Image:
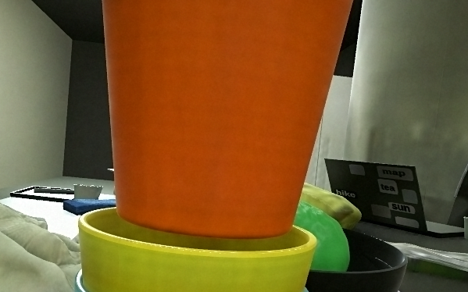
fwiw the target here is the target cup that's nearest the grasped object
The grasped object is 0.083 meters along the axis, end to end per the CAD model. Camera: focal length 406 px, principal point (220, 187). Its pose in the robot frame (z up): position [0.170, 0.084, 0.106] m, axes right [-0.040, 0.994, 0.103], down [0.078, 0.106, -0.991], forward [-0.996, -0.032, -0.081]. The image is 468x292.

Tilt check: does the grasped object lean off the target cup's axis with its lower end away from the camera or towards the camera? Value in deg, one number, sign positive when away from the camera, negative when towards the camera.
-0.6

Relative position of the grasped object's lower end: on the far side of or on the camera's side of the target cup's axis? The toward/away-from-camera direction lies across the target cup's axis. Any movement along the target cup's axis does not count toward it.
Camera's side

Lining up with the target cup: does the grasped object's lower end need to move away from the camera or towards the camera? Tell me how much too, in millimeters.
Away, 7.9 mm

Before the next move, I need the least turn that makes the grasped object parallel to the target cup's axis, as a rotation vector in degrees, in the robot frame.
[0, 1, 0]

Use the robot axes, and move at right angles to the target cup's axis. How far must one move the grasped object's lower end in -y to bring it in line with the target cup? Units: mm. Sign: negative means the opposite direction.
2.1

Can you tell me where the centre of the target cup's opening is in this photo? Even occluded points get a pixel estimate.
(199, 224)

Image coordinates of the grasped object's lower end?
(204, 222)

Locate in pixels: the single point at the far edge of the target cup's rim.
(201, 209)

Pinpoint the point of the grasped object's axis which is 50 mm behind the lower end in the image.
(220, 63)

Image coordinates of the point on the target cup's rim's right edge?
(306, 234)

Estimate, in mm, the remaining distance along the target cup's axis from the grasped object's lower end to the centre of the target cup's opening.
2.2 mm

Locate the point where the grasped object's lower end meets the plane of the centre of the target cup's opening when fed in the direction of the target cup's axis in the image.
(203, 228)

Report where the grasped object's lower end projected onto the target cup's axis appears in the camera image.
(200, 217)
